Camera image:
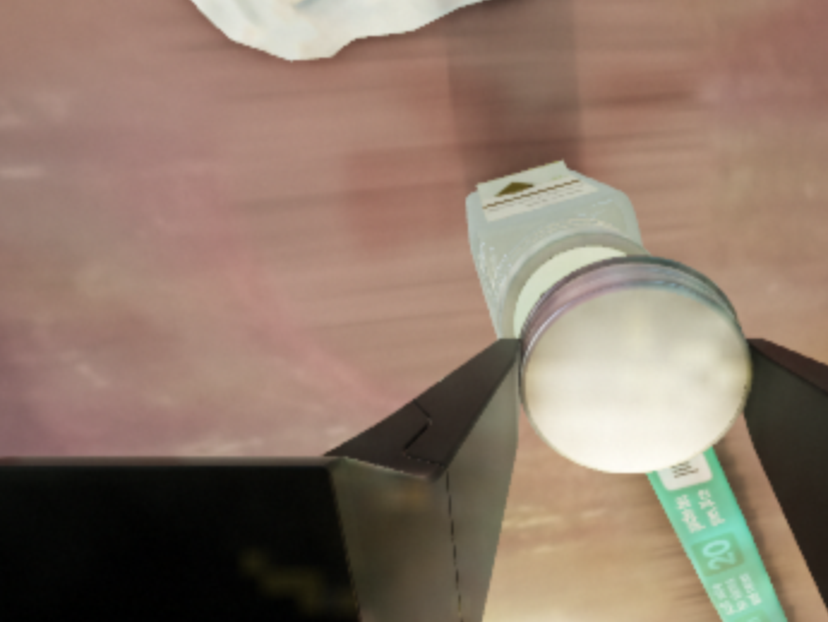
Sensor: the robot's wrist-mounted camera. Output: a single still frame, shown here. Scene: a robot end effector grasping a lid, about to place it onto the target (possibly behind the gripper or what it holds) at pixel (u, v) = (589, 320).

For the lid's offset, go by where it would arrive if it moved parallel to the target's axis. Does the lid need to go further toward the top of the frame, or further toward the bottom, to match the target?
Further toward the top

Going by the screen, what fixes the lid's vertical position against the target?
Bring it higher

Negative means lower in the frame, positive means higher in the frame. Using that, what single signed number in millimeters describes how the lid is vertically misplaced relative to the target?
-3.7 mm

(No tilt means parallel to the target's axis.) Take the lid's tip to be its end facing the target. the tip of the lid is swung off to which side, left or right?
right

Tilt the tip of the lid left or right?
Left

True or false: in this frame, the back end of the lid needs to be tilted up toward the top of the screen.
True

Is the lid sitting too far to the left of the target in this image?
No
